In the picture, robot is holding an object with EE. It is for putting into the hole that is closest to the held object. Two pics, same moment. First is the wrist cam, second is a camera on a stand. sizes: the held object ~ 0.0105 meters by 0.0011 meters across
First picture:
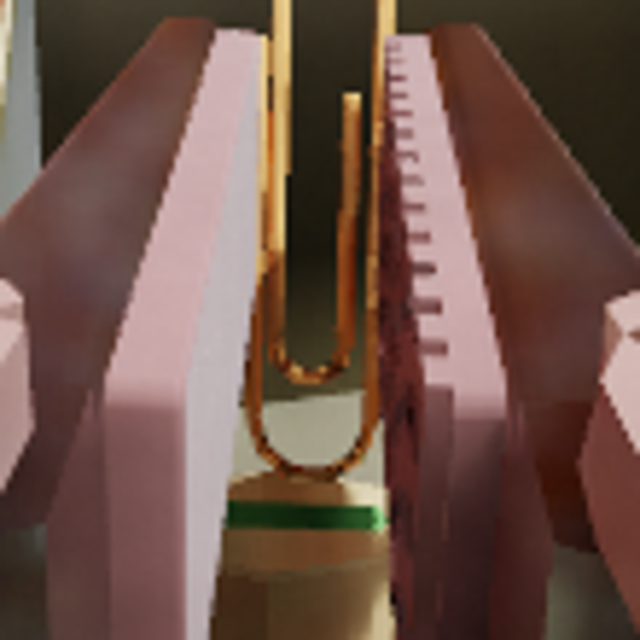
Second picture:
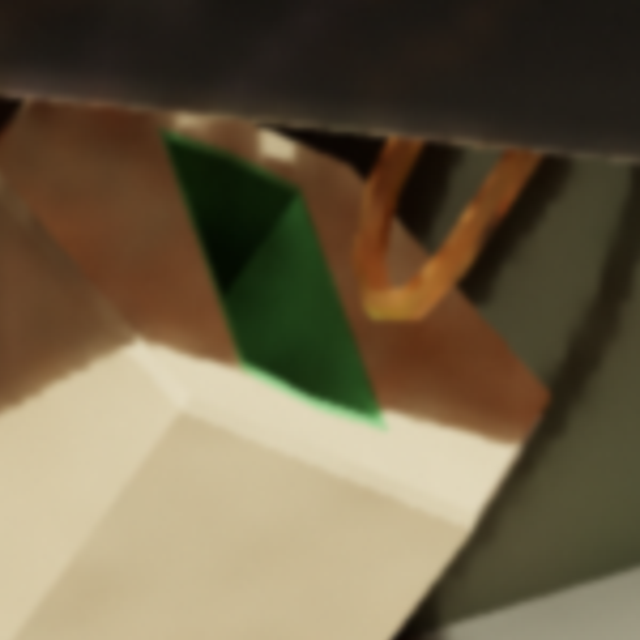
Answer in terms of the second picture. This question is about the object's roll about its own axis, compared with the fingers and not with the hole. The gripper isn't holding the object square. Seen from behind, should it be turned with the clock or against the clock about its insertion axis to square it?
It should be turned against the clock.
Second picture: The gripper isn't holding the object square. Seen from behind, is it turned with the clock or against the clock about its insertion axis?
It's turned with the clock.
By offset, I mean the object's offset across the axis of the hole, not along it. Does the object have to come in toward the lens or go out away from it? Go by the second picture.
out
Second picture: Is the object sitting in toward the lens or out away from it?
in
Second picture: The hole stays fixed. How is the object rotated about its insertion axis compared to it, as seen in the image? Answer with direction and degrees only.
clockwise 4 degrees
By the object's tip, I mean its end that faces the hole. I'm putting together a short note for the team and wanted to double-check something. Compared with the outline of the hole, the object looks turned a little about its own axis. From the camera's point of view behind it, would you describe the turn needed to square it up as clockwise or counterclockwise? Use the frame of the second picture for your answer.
Counterclockwise
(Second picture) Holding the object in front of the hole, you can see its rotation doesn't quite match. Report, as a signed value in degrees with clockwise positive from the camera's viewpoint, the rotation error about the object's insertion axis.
+4 degrees
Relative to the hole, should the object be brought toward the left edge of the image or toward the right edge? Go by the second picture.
It should be brought toward the left edge.
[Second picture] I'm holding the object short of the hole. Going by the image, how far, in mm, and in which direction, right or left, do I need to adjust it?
3.2 mm, left
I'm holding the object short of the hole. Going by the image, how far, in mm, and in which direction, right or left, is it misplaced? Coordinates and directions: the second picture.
3.2 mm, right
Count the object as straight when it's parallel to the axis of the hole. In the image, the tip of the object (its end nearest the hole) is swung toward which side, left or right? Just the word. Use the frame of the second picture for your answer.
right
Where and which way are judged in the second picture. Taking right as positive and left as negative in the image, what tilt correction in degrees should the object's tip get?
-3°
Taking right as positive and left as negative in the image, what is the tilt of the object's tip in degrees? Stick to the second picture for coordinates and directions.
3°
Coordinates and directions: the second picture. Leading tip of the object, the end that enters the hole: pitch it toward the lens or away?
Toward the lens
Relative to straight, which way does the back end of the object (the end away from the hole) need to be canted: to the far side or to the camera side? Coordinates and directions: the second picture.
Far side
